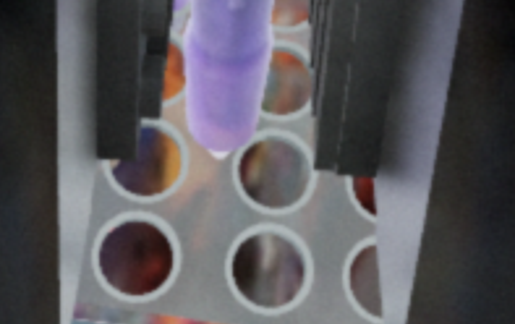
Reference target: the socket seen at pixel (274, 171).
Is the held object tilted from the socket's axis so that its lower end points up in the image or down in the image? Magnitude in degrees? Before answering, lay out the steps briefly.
Lower end at (219, 154)
50 mm back along its center line: (230, 18)
If it were straight, that would be at (262, 67)
The difference has a component of 49.8 px up in the image
At about 7.94 px/mm, that's 49.8 / 7.94 = 6.3 mm
Its back end leans asin(6.3 / 50) = 7° that way, so its lower end points down in the image
Answer: 7° down
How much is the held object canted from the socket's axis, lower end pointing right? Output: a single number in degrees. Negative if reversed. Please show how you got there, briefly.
Lower end at (219, 154)
50 mm back along its center line: (230, 18)
If it were straight, that would be at (262, 67)
The difference has a component of 31.3 px left
At about 8.19 px/mm, that's 31.3 / 8.19 = 3.8 mm
Its back end leans asin(3.8 / 50) = 4° that way, so its lower end points right
Answer: 4
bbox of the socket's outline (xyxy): [238, 135, 310, 208]
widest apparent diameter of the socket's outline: 74 px
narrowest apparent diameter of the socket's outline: 71 px
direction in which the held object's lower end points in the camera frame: [-0.02, 0.51, 0.86]
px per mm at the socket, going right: 6.2
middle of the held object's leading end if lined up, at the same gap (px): (278, 166)
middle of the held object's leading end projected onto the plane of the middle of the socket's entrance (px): (216, 160)
